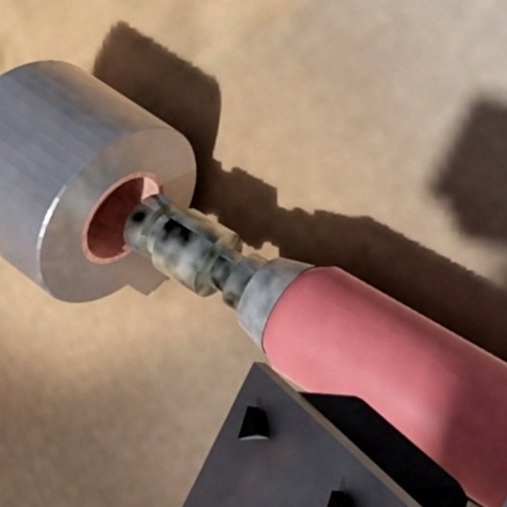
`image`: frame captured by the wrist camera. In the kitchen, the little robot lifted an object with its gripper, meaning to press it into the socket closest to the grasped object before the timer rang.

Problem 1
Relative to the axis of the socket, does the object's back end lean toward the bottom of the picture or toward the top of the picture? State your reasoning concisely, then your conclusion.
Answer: Leading end at [143, 219]
50 mm back along its center line: [307, 319]
If it were straight, that would be at [302, 331]
The difference has a component of 12.7 px toward the top of the picture
At about 4.45 px/mm, that's 12.7 / 4.45 = 2.9 mm
Its back end leans asin(2.9 / 50) = 3° that way, so its leading end points toward the bottom of the picture
So: Up
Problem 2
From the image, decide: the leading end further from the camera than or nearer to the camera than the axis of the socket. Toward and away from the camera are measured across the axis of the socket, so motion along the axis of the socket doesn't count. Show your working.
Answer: Leading end at [143, 219], socket at [124, 218]
Gap along the axis ≈ 1.8 mm
Pushed straight in, it lands at [138, 215]
Its miss has a component of 9.5 px further from the camera
Scale that way ≈ 2.32 px/mm
Offset = 9.5 / 2.32 = 4.1 mm
So: Further
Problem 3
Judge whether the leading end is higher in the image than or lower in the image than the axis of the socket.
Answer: Higher
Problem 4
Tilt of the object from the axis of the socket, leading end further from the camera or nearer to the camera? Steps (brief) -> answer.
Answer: Leading end at [143, 219]
50 mm back along its center line: [307, 319]
If it were straight, that would be at [302, 331]
The difference has a component of 2.4 px nearer to the camera
At about 1.4 px/mm, that's 2.4 / 1.4 = 1.7 mm
Its back end leans asin(1.7 / 50) = 2° that way, so its leading end points further from the camera
So: Further
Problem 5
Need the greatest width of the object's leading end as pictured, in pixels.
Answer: 61 px
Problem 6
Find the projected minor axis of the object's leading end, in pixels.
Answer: 35 px
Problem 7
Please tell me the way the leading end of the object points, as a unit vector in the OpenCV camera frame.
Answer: [-0.83, -0.47, 0.30]
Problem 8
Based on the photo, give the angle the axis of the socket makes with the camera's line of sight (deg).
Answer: 57 degrees
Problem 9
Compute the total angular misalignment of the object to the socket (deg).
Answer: 4 degrees
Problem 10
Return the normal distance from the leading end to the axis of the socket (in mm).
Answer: 4.7 mm
